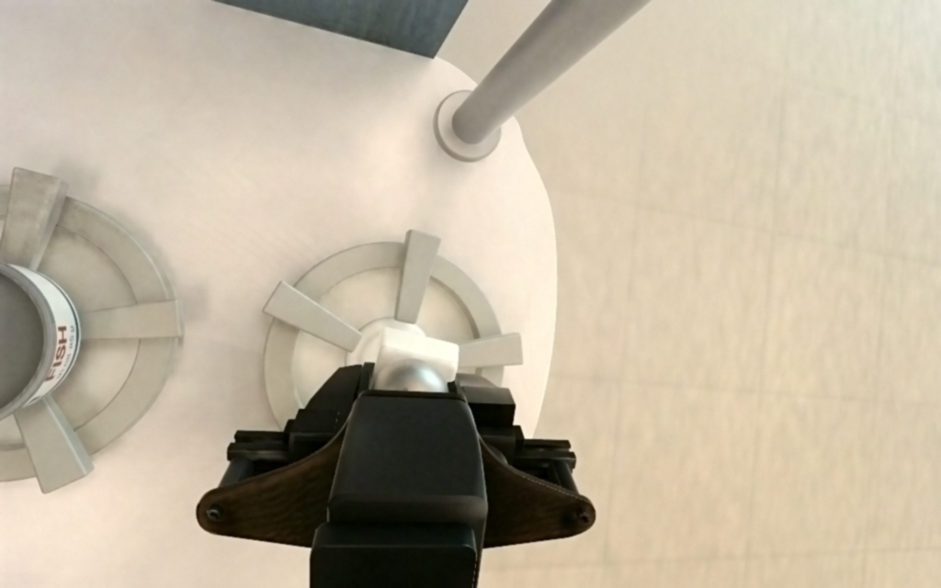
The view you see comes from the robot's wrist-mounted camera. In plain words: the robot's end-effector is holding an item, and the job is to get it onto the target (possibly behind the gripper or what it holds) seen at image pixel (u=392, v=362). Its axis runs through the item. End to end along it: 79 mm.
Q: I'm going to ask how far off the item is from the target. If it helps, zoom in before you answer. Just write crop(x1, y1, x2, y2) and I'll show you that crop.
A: crop(310, 270, 510, 470)
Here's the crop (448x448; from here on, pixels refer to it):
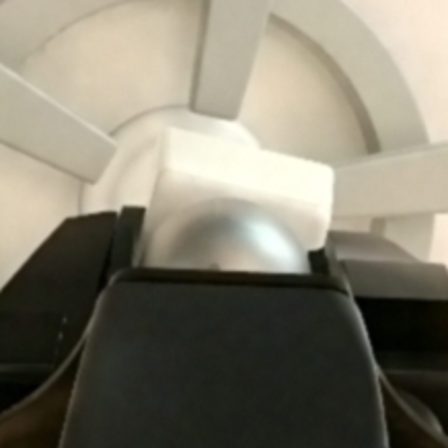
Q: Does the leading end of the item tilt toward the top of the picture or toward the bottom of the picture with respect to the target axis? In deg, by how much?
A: Down, 1°
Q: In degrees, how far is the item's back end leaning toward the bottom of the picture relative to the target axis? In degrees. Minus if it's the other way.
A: -1
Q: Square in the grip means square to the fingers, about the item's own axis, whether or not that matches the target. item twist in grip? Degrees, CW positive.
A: +11°
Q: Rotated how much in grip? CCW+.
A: -11°
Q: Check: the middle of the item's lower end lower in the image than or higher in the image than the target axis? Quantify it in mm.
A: Lower, 0.1 mm
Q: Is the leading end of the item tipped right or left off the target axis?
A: Right
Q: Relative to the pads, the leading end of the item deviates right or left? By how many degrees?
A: Right, 1°
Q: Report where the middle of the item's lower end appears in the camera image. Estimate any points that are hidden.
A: (227, 233)
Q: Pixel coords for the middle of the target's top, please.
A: (184, 206)
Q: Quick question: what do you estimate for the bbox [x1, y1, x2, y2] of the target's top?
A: [111, 134, 255, 279]
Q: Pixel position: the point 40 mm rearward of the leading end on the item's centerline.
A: (225, 259)
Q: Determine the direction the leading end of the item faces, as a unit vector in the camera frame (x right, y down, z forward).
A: [-0.10, 0.04, 0.99]
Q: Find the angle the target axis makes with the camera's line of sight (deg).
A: 12°
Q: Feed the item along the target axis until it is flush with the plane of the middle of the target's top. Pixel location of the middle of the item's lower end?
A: (184, 207)
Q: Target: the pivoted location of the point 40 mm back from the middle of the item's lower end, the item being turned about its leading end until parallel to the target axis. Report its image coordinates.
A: (276, 263)
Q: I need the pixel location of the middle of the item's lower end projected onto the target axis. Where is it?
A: (226, 232)
